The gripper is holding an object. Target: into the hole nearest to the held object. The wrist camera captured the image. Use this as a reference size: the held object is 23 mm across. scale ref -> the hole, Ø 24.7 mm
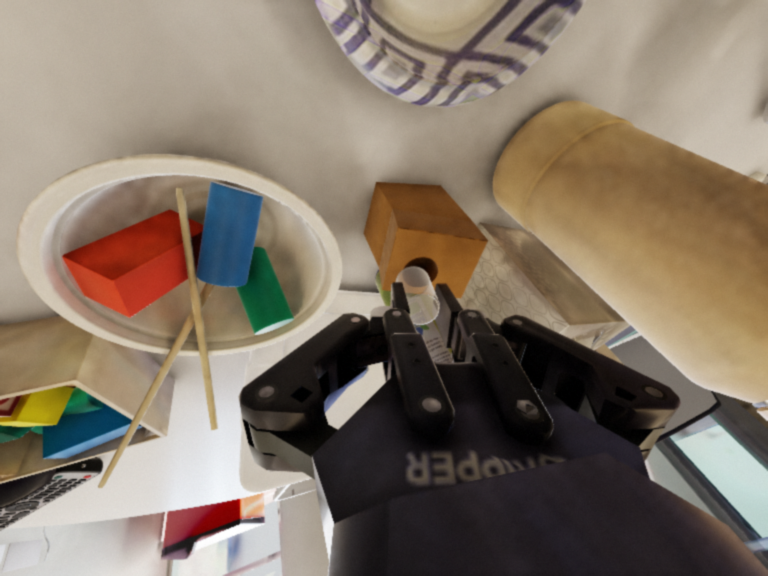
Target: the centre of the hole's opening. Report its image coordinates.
(420, 272)
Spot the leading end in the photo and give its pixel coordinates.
(412, 282)
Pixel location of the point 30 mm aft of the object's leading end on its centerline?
(419, 303)
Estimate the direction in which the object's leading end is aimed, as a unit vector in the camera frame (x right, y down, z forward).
[-0.05, -0.44, 0.90]
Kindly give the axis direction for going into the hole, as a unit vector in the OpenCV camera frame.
[-0.09, -0.60, 0.79]
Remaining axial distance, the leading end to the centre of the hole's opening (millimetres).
4.8 mm
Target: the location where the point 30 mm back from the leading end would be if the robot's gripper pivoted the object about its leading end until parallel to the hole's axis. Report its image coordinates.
(421, 311)
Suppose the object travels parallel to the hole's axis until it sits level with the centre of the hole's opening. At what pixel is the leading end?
(411, 278)
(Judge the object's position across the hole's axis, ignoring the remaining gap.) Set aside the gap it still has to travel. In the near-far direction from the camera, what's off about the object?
It's too far from the camera.
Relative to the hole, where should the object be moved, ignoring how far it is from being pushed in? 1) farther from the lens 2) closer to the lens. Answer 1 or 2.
2
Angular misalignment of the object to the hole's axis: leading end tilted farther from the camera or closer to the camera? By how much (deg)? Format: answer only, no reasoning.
Farther, 11°
